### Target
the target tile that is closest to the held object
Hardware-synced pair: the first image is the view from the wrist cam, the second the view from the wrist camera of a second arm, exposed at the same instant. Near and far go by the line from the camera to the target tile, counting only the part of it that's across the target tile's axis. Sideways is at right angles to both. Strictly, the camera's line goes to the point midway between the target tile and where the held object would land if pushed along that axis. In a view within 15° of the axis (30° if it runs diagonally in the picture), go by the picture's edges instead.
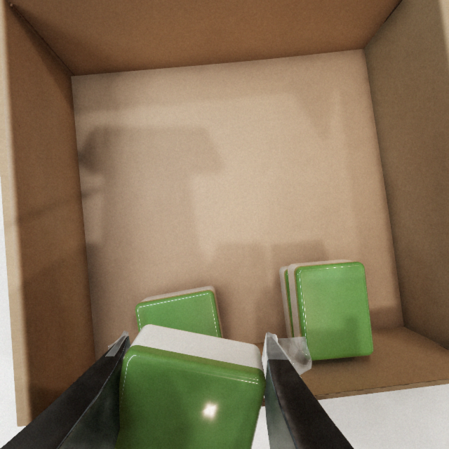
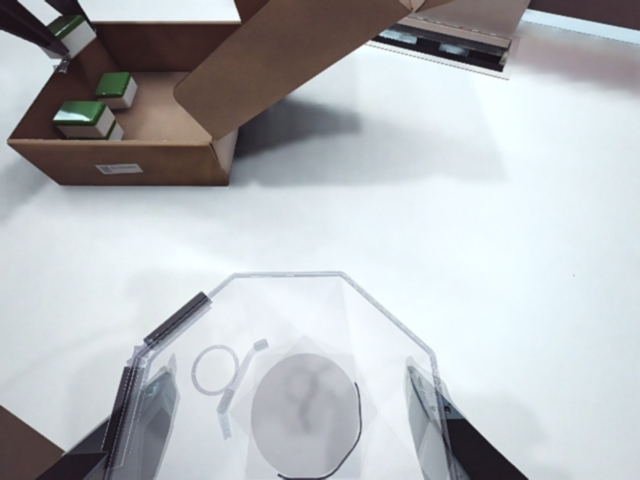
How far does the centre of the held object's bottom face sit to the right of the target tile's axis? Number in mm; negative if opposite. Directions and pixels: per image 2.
-11.2

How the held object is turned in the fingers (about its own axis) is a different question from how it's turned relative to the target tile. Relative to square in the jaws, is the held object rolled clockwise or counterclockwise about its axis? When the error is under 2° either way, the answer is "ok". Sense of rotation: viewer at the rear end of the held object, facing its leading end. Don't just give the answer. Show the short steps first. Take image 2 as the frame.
Across its leading end, its midline runs from (61, 60) to (88, 37)
Square in the fingers, that would run from (64, 60) to (85, 37)
So it's rolled about 12° clockwise
Final answer: Clockwise

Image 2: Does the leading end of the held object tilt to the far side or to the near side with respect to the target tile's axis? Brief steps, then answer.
If it were straight, the held object would be seen about 67° from end-on
It's seen about 74° from end-on
Its rear end leans 74 - 67 = 7° to the far side, so its leading end points to the near side
Final answer: Near side

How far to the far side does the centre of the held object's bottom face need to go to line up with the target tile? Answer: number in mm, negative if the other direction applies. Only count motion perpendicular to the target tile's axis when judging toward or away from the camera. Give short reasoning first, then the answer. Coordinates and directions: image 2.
Image 2: leading end at (75, 48), target tile at (111, 82)
Image 1: leading end at (194, 372), target tile at (178, 328)
Let g be the gap along the axis, d the offset away from image 2's camera, and s the offset to the right in image 2
s ≈ -11.2 mm
In image 2 it looks 38.5 mm out along the axis: 0.88 g + 0.47 d + 0.01 s = 38.5
In image 1 it looks 11.2 mm out along the axis: 0.31 g + 0.9 d - 0.29 s = 11.2
Solving: g = 48.0 mm, d = -7.7 mm
Final answer: 7.7

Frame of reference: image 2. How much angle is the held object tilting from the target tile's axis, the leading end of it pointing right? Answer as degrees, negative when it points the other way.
6

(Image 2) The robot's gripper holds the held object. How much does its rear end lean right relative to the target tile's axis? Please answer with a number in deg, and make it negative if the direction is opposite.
-6

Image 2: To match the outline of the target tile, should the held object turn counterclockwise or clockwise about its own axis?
Counterclockwise
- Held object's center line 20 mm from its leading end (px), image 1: (186, 412)
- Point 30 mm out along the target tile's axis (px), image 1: (167, 348)
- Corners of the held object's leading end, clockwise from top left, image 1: (144, 321), (260, 343), (242, 423), (130, 401)
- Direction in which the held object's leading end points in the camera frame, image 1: [0.01, -0.11, 0.99]
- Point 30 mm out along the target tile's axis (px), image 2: (94, 58)
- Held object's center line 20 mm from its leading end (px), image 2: (57, 27)
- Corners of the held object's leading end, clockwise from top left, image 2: (50, 60), (77, 37), (98, 36), (71, 60)
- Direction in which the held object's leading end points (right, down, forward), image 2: [0.17, 0.49, 0.85]
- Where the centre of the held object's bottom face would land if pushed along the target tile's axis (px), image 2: (104, 89)
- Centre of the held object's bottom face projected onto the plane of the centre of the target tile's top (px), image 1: (203, 332)
